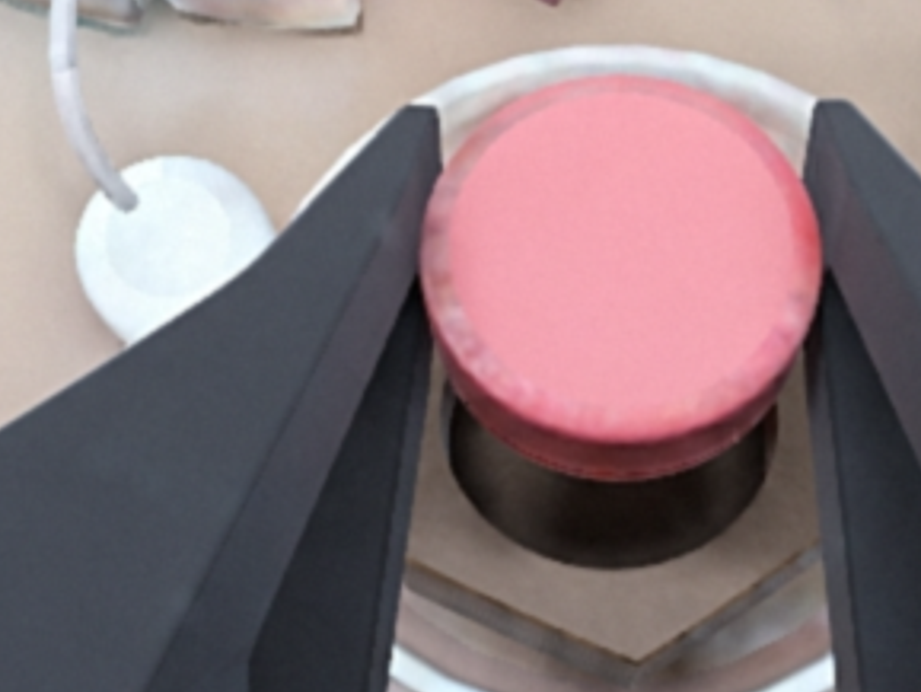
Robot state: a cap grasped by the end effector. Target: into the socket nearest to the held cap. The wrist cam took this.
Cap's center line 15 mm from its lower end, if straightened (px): (621, 238)
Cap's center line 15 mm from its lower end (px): (621, 255)
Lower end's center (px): (617, 307)

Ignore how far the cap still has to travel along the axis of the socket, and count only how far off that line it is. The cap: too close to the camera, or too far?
Too far
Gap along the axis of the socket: 28 mm
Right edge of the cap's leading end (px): (800, 315)
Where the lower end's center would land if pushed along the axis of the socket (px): (610, 399)

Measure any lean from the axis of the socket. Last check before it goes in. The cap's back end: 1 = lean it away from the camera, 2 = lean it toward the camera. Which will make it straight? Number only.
1

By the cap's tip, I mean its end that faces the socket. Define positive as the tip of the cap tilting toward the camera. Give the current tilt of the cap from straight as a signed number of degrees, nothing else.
-6
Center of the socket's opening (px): (609, 413)
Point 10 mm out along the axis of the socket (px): (611, 384)
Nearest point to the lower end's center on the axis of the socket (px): (615, 323)
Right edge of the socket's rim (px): (778, 421)
